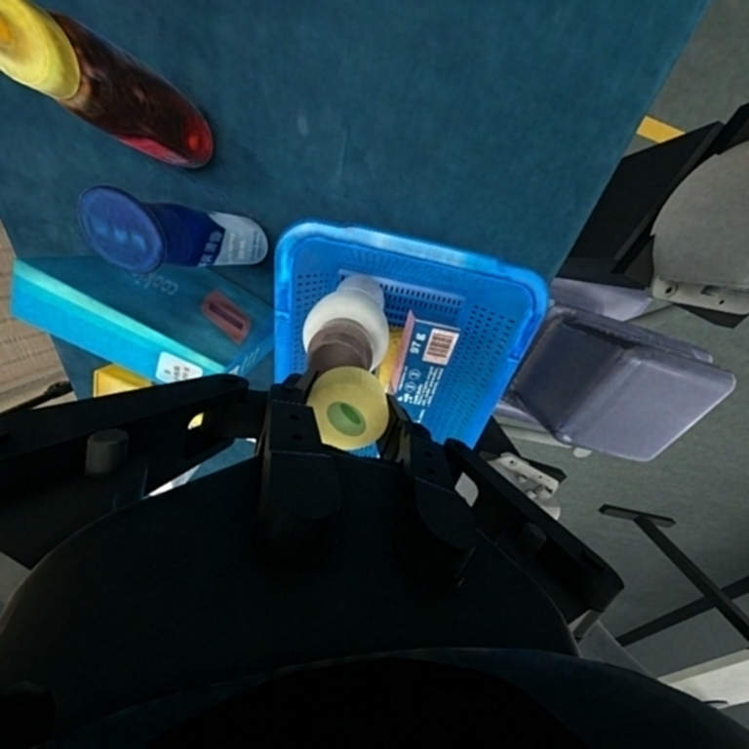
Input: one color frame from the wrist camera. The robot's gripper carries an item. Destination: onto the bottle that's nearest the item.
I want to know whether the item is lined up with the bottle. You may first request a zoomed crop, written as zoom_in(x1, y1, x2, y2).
zoom_in(280, 310, 450, 480)
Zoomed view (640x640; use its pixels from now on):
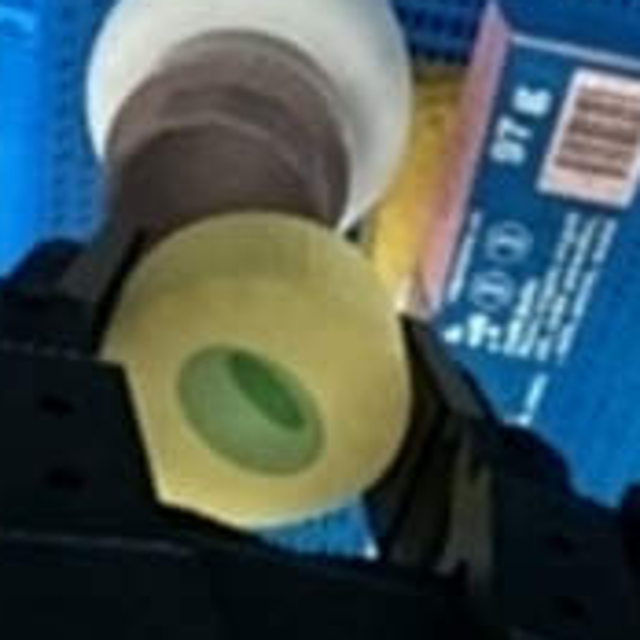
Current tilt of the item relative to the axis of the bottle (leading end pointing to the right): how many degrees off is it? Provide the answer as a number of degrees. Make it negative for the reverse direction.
-3
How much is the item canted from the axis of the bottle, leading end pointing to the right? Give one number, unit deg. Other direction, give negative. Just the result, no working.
-3
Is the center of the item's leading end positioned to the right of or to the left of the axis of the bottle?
right
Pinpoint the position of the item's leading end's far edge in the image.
(229, 441)
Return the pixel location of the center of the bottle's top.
(213, 219)
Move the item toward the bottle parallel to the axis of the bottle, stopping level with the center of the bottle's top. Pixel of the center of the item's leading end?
(270, 281)
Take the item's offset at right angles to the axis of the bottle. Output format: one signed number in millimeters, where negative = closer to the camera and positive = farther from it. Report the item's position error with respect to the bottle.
8
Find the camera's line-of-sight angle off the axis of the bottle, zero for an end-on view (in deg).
28
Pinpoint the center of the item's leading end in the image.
(260, 335)
